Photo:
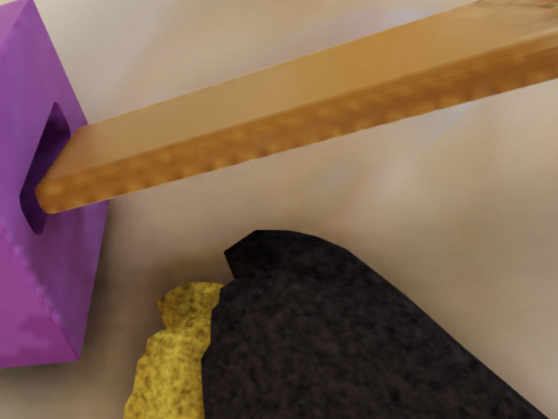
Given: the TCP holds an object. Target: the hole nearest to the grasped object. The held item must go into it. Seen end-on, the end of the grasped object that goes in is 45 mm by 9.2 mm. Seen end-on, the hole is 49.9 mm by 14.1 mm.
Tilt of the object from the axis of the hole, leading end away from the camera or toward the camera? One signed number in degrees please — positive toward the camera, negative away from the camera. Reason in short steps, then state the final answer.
If it were straight, the object would be seen about 68° from end-on
It's seen about 66° from end-on
Its tail end leans 68 - 66 = 2° toward the camera, so its leading end points away from the camera
=> -2

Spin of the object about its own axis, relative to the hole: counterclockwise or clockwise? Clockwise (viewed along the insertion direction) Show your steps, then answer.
Across its leading end, its midline runs from (53, 156) to (64, 181)
Matched to the hole, that would run from (52, 158) to (65, 179)
So it's rolled about 14° clockwise
=> clockwise

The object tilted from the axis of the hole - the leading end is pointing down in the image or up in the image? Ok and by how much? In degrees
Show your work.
Leading end at (59, 168)
50 mm back along its center line: (229, 117)
If it were straight, that would be at (234, 131)
The difference has a component of 14.6 px up in the image
At about 3.89 px/mm, that's 14.6 / 3.89 = 3.8 mm
Its tail end leans asin(3.8 / 50) = 4° that way, so its leading end points down in the image
=> down, 4°

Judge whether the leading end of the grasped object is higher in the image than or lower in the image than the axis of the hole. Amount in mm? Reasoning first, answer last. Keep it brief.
Leading end at (59, 168), hole at (48, 162)
Gap along the axis ≈ 2.2 mm
Pushed straight in, it lands at (52, 170)
Its miss has a component of 8.2 px down in the image
Scale that way ≈ 3.49 px/mm
Offset = 8.2 / 3.49 = 2.3 mm
=> lower, 2.3 mm

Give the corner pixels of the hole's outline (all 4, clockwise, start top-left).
(55, 97), (72, 132), (39, 242), (16, 202)

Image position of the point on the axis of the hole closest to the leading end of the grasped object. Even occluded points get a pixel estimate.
(55, 161)
